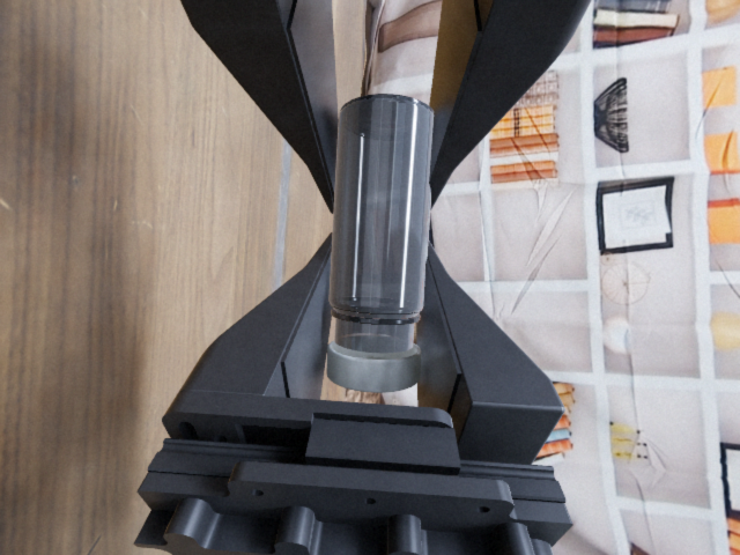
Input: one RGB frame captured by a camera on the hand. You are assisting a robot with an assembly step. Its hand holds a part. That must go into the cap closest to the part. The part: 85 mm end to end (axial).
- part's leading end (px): [373, 342]
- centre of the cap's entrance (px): [374, 346]
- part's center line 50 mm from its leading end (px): [381, 211]
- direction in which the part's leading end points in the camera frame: [-0.06, 1.00, 0.05]
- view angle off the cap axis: 75 degrees
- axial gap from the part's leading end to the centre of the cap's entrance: 1.1 mm
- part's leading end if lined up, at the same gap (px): [374, 343]
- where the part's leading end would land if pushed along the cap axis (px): [373, 344]
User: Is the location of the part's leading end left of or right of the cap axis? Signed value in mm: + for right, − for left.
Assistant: -0.3
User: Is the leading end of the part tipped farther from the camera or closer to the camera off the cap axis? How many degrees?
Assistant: closer, 1 degree
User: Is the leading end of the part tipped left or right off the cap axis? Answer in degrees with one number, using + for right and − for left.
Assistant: -1
